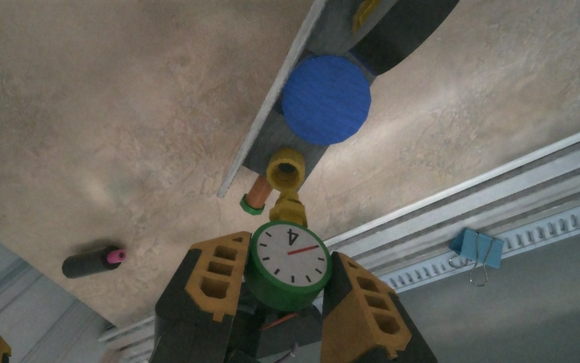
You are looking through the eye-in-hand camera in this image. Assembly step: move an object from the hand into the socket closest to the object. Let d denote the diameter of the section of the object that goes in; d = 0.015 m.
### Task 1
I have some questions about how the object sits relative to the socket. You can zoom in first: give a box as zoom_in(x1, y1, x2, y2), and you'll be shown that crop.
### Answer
zoom_in(230, 150, 360, 280)
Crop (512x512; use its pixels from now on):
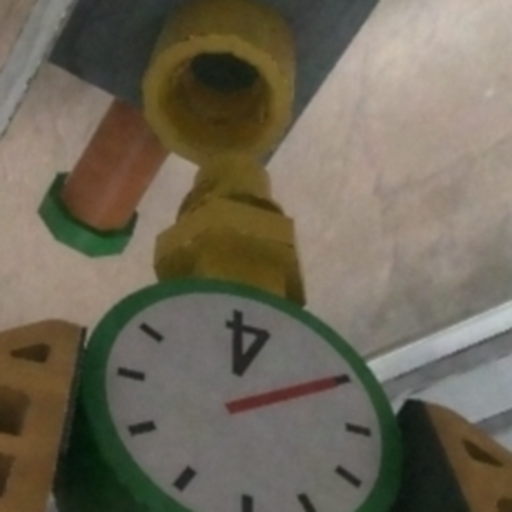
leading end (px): (232, 179)
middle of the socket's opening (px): (216, 103)
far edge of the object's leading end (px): (226, 208)
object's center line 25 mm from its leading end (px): (230, 269)
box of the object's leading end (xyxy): [194, 149, 270, 208]
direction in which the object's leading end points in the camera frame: [0.01, -0.58, 0.82]
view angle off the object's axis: 38°
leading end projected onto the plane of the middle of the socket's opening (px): (236, 152)
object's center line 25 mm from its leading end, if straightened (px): (219, 256)

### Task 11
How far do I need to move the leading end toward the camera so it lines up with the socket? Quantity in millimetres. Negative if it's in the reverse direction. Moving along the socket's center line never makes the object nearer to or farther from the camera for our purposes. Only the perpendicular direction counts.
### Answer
10.0

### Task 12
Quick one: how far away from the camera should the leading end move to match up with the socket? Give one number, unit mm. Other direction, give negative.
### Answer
-10.0
